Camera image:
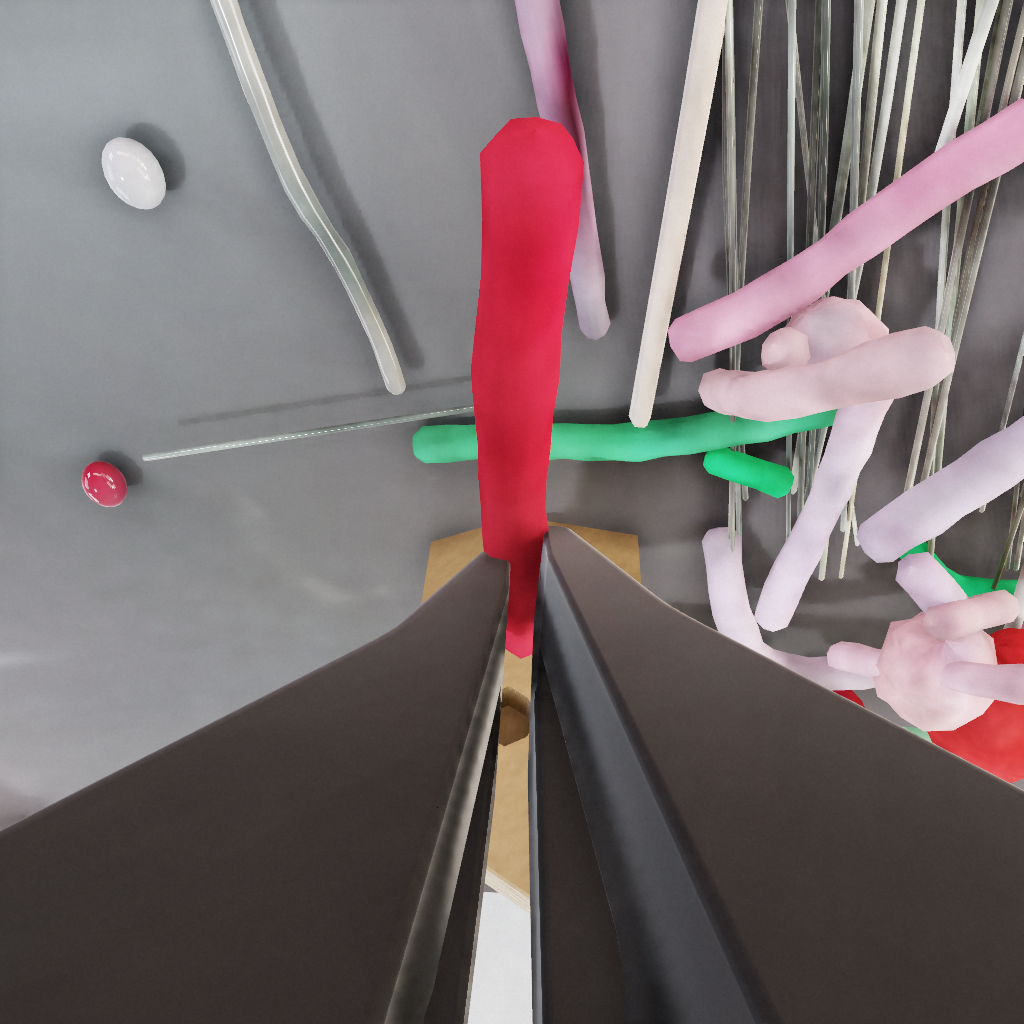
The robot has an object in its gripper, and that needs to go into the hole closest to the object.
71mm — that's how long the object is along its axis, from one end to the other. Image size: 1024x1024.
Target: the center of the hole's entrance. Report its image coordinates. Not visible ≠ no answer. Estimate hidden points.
(507, 715)
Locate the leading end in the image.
(522, 640)
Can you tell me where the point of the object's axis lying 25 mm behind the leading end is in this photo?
(524, 537)
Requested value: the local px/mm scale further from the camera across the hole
6.1
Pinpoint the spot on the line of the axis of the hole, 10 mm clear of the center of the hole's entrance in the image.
(507, 697)
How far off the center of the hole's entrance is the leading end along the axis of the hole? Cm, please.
3.4 cm
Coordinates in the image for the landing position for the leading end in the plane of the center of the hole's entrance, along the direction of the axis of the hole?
(519, 717)
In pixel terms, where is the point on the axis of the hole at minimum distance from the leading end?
(506, 639)
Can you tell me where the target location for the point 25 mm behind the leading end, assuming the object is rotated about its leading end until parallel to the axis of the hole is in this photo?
(526, 553)
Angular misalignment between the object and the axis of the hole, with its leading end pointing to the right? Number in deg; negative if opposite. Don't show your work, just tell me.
0
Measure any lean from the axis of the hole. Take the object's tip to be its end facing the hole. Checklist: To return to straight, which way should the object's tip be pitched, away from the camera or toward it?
The tip should be pitched 4° away from the camera.
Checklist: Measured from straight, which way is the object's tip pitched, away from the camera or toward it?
The tip is pitched 4° toward the camera.
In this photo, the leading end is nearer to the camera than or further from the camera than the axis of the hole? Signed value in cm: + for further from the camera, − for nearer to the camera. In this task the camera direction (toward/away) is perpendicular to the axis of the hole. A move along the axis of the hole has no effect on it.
0.0
